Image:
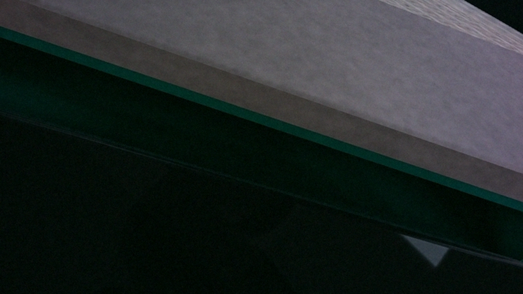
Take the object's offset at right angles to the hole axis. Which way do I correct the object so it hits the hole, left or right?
left

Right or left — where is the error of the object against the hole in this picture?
Right

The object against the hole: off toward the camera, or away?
toward the camera

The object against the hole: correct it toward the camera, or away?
away

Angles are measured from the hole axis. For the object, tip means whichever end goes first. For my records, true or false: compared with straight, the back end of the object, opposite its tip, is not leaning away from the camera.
False

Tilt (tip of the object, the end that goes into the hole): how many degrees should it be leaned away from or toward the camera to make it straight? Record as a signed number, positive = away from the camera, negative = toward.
6.4°

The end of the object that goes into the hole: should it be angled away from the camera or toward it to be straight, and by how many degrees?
Away from the camera, 6.4°
